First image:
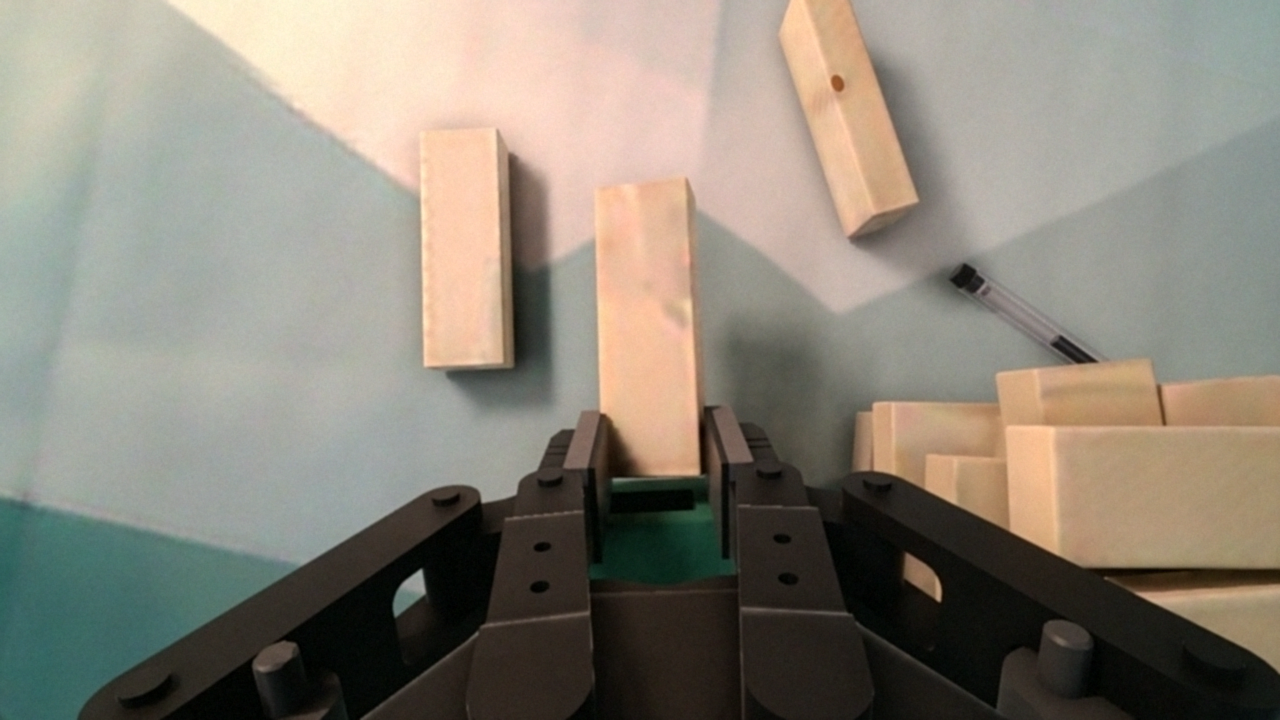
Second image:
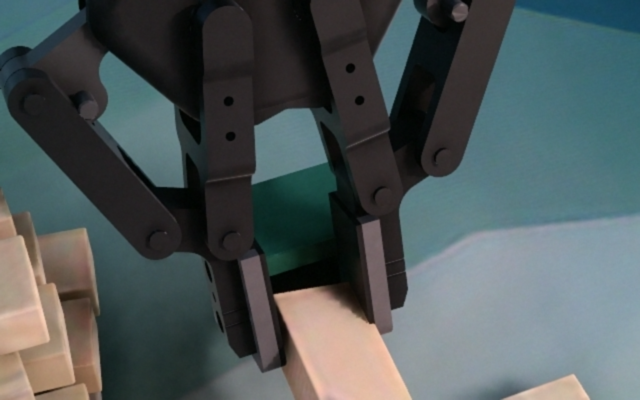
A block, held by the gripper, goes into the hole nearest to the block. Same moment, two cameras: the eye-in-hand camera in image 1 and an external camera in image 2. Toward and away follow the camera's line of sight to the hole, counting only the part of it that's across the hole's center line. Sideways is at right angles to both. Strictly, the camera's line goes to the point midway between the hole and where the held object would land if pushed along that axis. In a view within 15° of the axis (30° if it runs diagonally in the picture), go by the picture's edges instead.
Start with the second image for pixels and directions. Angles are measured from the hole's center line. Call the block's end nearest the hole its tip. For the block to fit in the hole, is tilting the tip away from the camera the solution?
Yes
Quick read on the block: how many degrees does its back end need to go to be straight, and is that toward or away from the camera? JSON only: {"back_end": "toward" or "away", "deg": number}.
{"back_end": "toward", "deg": 14}
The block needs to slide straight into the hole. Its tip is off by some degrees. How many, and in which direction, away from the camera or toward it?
14 degrees, toward the camera.
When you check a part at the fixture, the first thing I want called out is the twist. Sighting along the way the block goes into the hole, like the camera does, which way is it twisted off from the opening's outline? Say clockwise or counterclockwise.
clockwise
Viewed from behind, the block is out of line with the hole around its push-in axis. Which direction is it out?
Clockwise
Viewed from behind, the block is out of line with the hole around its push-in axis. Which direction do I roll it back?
Counterclockwise
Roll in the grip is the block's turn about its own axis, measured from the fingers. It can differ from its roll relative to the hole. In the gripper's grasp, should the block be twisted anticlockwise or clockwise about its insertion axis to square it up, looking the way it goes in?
Anticlockwise
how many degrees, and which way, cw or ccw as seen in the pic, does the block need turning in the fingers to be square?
12° ccw
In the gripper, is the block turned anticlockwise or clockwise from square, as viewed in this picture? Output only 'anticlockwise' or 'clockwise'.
clockwise
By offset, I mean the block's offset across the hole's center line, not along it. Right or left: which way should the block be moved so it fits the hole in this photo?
right
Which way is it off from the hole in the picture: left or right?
Left
